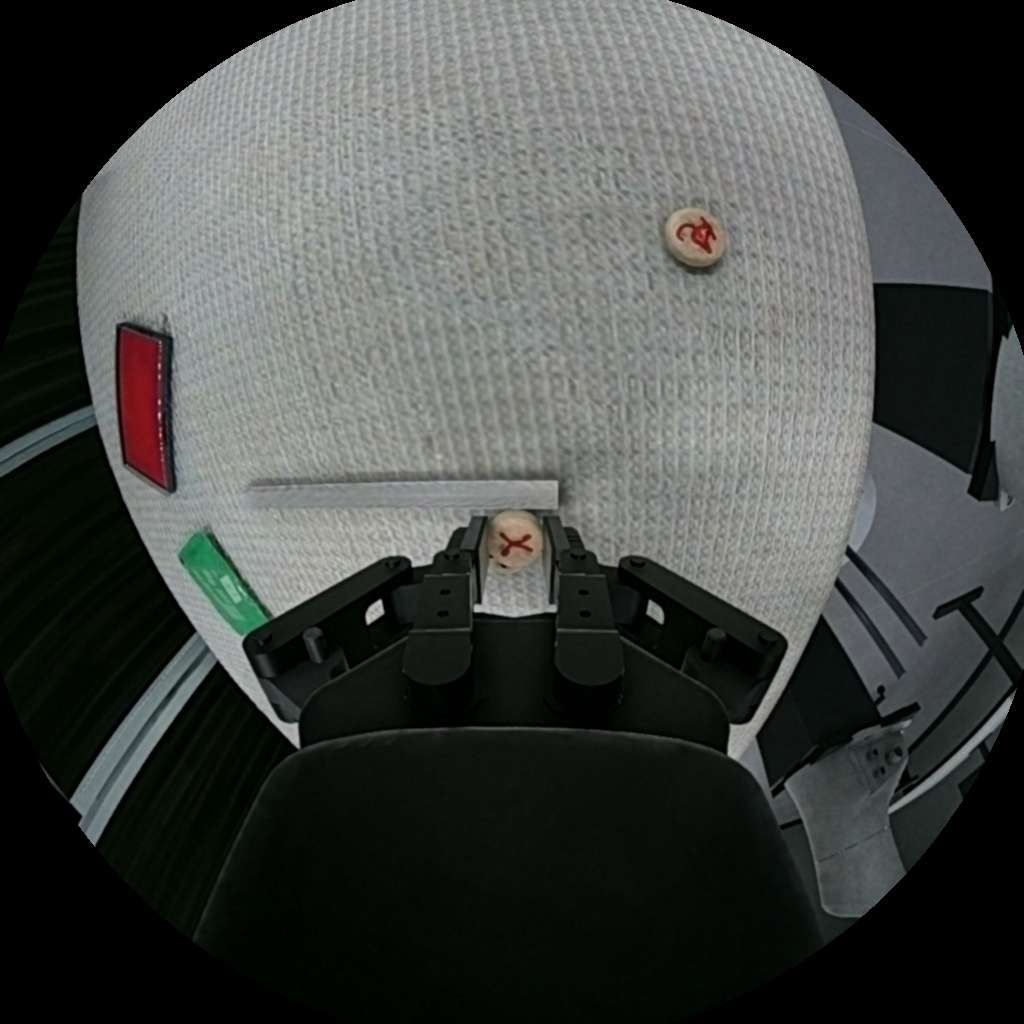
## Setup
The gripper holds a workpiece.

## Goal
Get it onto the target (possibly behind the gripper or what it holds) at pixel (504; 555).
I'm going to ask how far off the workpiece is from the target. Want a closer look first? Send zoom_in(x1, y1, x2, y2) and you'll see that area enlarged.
zoom_in(420, 470, 570, 620)
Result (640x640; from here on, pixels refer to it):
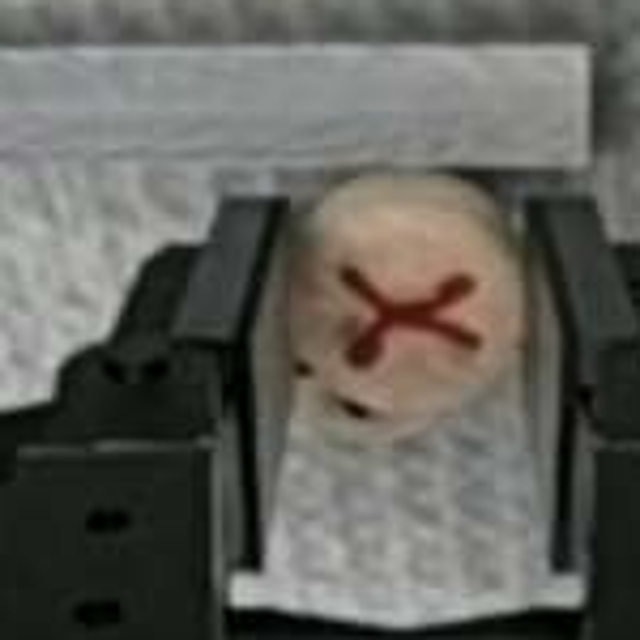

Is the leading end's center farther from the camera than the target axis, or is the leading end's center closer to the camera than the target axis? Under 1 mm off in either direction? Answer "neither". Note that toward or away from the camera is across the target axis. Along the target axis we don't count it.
Closer

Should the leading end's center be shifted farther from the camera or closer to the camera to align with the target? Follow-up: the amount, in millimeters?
16.8 mm farther

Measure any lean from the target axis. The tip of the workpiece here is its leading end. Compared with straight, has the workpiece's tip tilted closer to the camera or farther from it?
Farther from the camera.

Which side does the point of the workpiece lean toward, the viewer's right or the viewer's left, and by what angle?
The viewer's left, 5.2°

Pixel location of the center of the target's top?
(359,363)

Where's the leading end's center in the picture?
(408,266)

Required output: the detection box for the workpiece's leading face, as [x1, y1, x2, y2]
[295, 161, 521, 365]

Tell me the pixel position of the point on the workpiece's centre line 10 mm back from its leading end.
(407,311)

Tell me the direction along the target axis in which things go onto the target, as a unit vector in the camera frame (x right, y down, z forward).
[0.12, -0.46, 0.88]

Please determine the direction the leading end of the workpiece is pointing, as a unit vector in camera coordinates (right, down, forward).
[0.01, -0.39, 0.92]

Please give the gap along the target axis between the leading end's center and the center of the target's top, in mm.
4.7

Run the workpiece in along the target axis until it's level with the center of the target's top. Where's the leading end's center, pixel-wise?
(413,244)

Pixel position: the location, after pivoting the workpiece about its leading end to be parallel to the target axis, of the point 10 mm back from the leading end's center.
(396,318)
